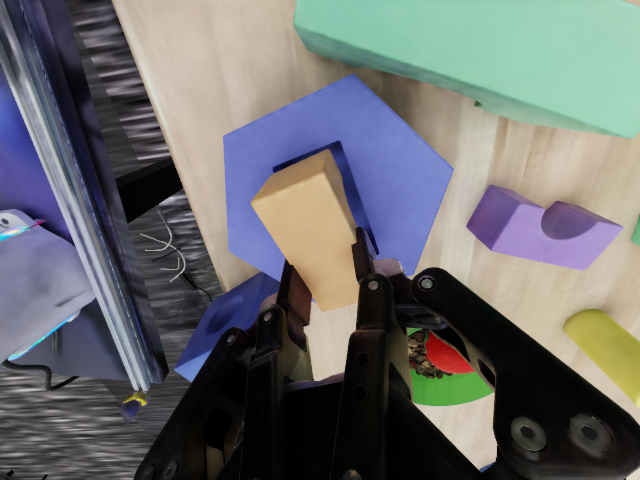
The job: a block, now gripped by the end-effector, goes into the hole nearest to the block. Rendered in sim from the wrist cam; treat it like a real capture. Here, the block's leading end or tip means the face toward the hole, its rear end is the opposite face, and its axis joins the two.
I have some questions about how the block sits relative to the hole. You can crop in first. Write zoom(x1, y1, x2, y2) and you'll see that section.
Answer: zoom(210, 100, 440, 330)
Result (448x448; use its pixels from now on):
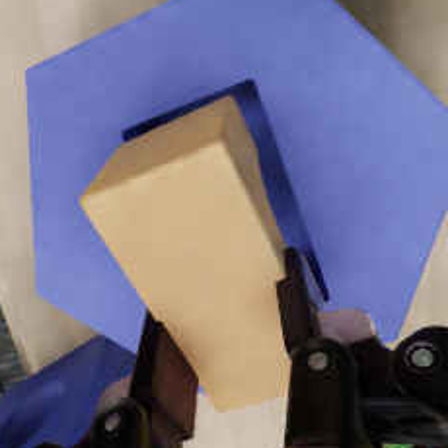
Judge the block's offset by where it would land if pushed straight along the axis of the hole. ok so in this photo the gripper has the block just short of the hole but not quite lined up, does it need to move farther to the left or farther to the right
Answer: farther to the right
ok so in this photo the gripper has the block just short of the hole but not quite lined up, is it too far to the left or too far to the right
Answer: too far to the left
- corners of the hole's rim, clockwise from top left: (119, 132), (252, 75), (332, 300), (220, 335)
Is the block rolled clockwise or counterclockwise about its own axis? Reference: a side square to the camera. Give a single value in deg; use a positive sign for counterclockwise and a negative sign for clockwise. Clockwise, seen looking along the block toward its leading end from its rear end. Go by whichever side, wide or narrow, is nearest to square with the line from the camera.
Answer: 33
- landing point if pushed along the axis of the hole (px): (228, 220)
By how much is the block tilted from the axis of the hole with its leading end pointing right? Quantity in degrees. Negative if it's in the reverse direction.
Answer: 4
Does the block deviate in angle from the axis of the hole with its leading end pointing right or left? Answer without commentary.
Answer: right
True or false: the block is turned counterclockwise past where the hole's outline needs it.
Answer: True
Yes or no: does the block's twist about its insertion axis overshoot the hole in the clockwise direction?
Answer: No
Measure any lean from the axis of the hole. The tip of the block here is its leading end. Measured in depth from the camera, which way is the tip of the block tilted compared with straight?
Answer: Toward the camera
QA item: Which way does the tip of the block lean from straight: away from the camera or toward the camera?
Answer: The tip leans 3° toward the camera.
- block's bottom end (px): (228, 228)
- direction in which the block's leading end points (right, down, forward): [0.09, -0.54, 0.84]
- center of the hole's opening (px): (234, 222)
